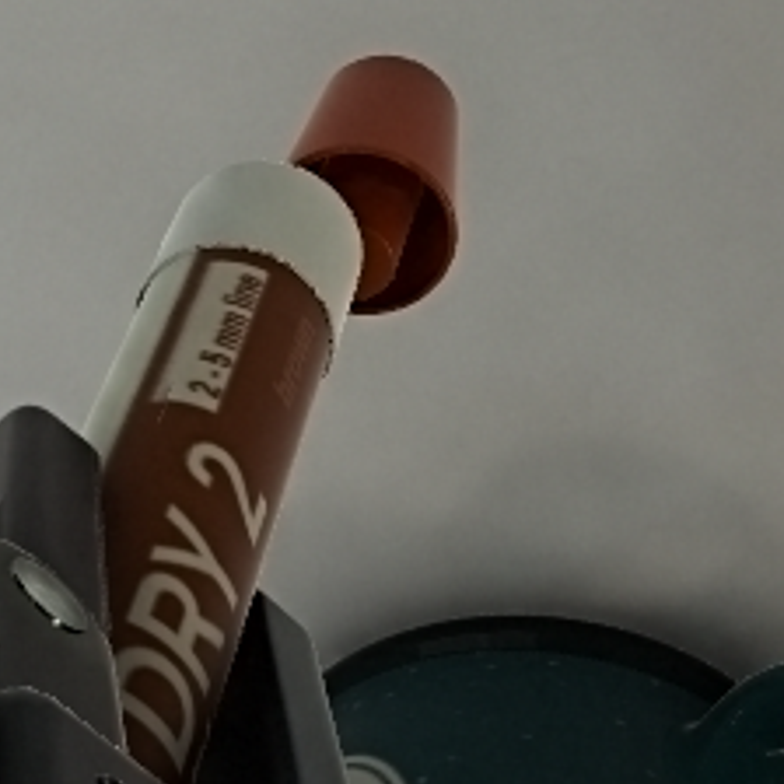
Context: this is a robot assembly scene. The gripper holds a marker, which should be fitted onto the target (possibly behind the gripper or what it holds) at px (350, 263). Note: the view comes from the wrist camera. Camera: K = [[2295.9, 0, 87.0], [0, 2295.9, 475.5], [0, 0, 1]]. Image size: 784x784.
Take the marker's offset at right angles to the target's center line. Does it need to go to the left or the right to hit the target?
right

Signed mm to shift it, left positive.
-7.9 mm

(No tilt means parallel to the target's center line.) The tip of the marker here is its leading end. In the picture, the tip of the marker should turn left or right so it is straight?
left

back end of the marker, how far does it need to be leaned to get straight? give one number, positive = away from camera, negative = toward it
+2°

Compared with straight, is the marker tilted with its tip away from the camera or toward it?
It's tilted with its tip away from the camera.

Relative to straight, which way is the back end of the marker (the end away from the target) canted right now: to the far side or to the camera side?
Camera side

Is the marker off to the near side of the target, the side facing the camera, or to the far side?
near

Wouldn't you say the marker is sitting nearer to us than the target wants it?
Yes
